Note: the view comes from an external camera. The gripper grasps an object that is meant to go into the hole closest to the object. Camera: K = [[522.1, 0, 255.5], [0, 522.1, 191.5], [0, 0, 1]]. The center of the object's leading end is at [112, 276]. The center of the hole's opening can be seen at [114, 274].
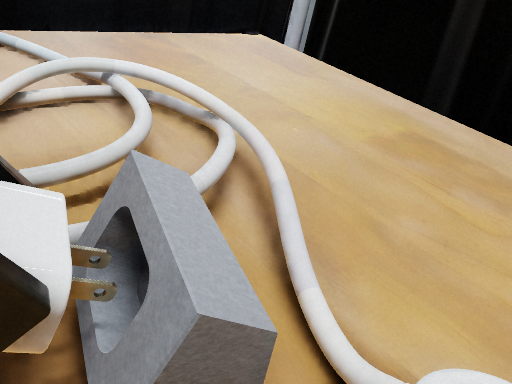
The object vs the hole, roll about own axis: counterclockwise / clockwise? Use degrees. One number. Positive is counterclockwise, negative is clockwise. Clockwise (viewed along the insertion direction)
-6
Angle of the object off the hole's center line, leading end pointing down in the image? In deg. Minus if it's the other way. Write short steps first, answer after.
Leading end at [112, 276]
20 mm back along its center line: [37, 266]
If it were straight, that would be at [41, 257]
The difference has a component of 9.6 px down in the image
At about 4.01 px/mm, that's 9.6 / 4.01 = 2.4 mm
Its back end leans asin(2.4 / 20) = 7° that way, so its leading end points up in the image
So: -7
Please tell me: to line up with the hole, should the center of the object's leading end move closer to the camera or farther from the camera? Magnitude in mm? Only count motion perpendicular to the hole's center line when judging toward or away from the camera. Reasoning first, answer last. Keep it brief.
Leading end at [112, 276], hole at [114, 274]
Gap along the axis ≈ 0.4 mm
Pushed straight in, it lands at [113, 276]
Its miss has a component of 0.2 px closer to the camera
Scale that way ≈ 1.45 px/mm
Offset = 0.2 / 1.45 = 0.1 mm
So: Farther, 0.1 mm
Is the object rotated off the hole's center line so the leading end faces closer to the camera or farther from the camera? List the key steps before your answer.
If it were straight, the object would be seen about 67° from end-on
It's seen about 71° from end-on
Its back end leans 71 - 67 = 4° farther from the camera, so its leading end points closer to the camera
So: Closer
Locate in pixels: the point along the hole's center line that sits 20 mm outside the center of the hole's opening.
[43, 255]
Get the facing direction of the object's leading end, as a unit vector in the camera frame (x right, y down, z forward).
[0.82, 0.21, 0.53]
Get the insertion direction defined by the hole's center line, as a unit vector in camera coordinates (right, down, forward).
[0.75, 0.33, 0.57]
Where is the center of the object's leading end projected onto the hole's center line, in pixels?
[112, 273]
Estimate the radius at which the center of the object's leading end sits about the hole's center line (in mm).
0.7 mm
